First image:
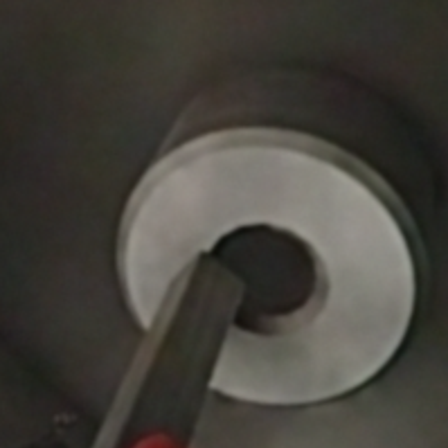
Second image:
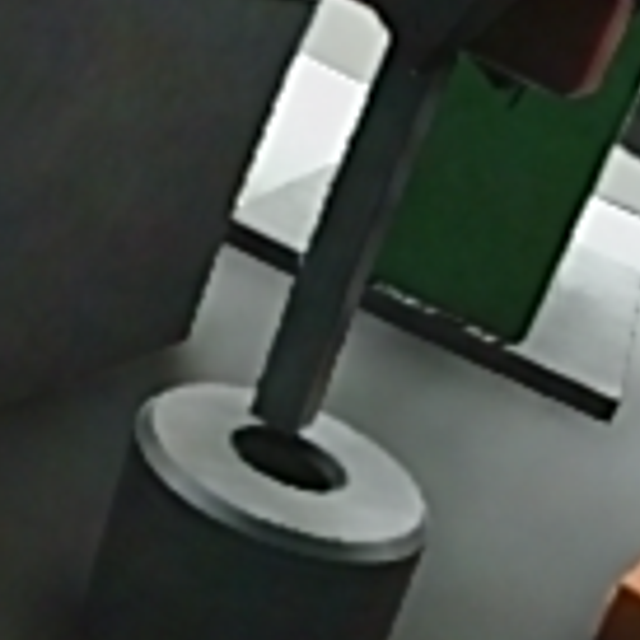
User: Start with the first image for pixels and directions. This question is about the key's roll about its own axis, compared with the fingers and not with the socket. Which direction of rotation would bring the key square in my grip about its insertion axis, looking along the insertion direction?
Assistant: Clockwise

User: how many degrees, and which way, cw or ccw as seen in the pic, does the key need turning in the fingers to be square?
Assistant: 12.3° cw

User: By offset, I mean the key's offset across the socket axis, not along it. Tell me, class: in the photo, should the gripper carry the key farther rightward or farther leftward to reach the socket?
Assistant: It should carry it farther rightward.

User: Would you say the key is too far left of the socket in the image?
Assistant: Yes

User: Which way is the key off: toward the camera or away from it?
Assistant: Away from the camera, 2.5 mm.

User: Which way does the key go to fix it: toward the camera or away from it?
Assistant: Toward the camera, 2.5 mm.

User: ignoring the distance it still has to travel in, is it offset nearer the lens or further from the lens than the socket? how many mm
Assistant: further from the lens, 2.5 mm
